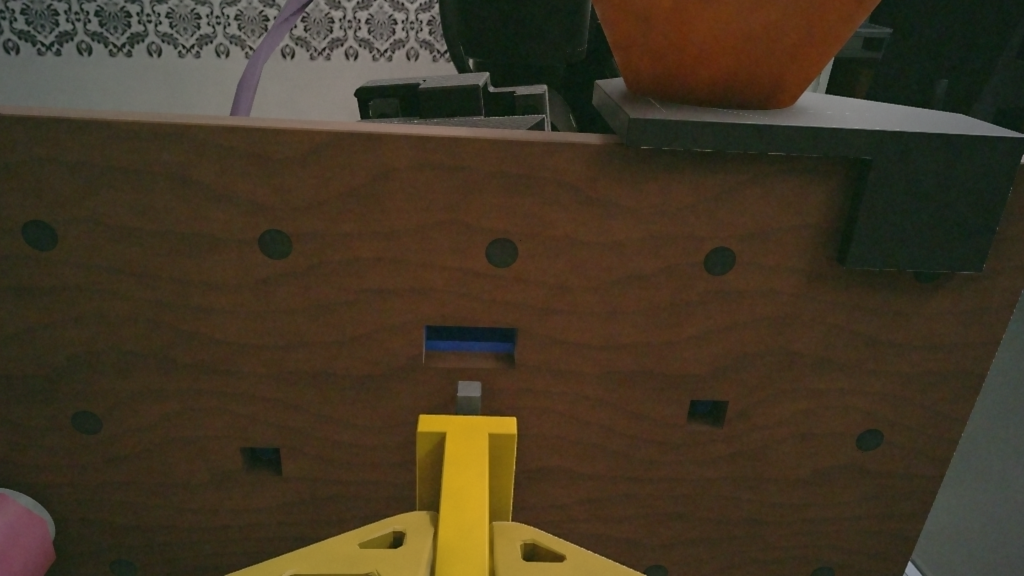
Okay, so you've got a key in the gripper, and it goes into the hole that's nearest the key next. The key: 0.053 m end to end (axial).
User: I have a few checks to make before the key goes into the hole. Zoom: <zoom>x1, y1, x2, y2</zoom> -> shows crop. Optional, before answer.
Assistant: <zoom>280, 206, 650, 576</zoom>
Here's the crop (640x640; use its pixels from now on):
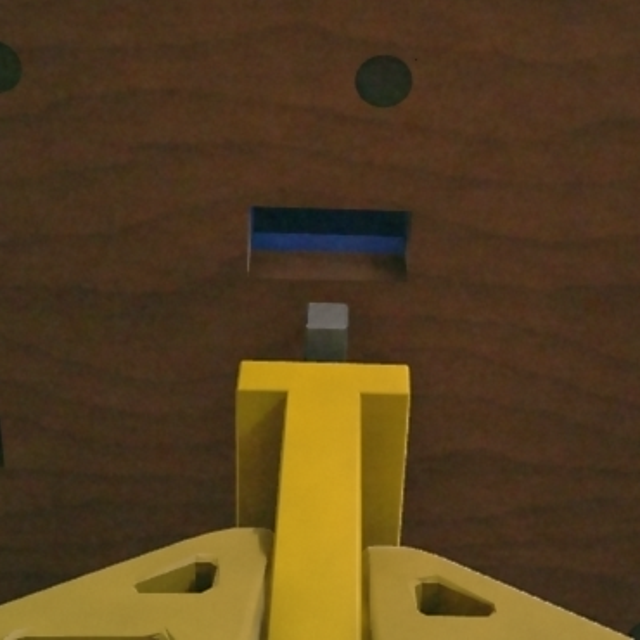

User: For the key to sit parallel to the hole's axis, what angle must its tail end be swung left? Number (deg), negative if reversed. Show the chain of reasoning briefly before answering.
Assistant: Leading end at (324, 369)
30 mm back along its center line: (315, 608)
If it were straight, that would be at (319, 609)
The difference has a component of 4.1 px left
At about 13.09 px/mm, that's 4.1 / 13.09 = 0.3 mm
Its tail end leans asin(0.3 / 30) = 1° that way, so its leading end points right
Answer: -1

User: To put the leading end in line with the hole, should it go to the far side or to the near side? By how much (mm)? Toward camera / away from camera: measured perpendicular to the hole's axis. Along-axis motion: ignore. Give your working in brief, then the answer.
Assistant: Leading end at (324, 369), hole at (329, 244)
Gap along the axis ≈ 19.5 mm
Pushed straight in, it lands at (327, 263)
Its miss has a component of 18.7 px to the far side
Scale that way ≈ 7.67 px/mm
Offset = 18.7 / 7.67 = 2.4 mm
Answer: Near side, 2.4 mm

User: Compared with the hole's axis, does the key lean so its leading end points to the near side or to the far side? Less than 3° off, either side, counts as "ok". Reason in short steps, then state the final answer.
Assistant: If it were straight, the key would be seen about 37° from end-on
It's seen about 37° from end-on
Its tail end leans 37 - 37 = 0°
Answer: ok
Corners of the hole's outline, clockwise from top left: (248, 207), (412, 212), (407, 280), (248, 275)
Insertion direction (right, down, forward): [-0.04, -0.45, 0.89]
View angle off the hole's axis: 31°
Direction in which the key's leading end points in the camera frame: [-0.03, -0.45, 0.89]
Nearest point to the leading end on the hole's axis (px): (327, 349)
